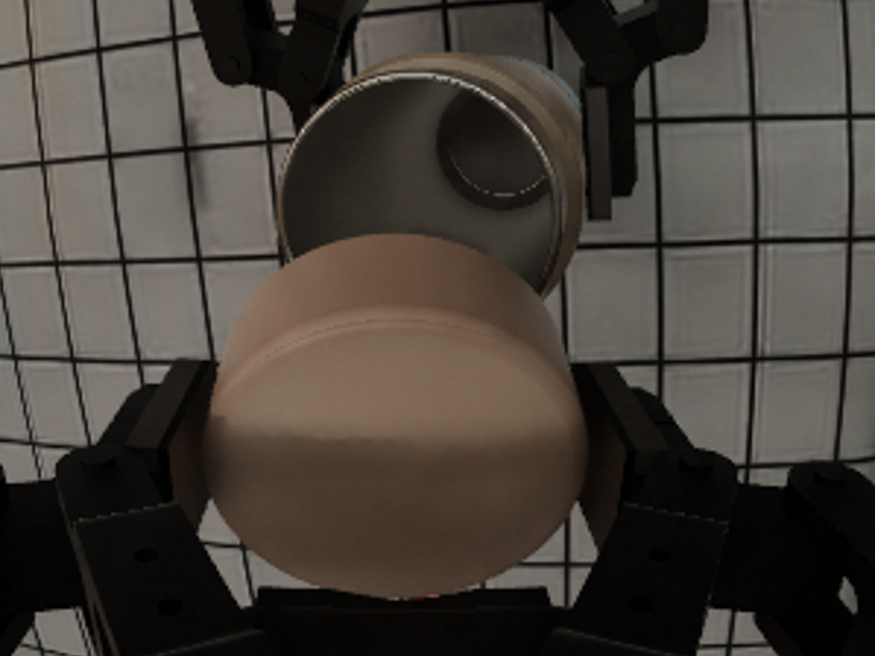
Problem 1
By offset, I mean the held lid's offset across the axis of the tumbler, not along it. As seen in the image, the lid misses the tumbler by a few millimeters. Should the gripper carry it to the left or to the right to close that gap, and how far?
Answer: To the right, 1 mm
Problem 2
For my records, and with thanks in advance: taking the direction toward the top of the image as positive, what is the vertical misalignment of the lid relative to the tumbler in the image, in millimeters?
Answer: -29 mm
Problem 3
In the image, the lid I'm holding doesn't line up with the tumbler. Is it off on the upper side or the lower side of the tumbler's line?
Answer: lower
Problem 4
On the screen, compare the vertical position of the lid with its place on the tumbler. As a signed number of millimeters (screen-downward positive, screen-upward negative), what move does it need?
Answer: -29 mm
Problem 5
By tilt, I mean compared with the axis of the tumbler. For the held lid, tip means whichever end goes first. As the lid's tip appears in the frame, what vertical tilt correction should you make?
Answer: Tip tilted down
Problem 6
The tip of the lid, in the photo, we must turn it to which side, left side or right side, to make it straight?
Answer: right
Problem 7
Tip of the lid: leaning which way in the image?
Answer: Left
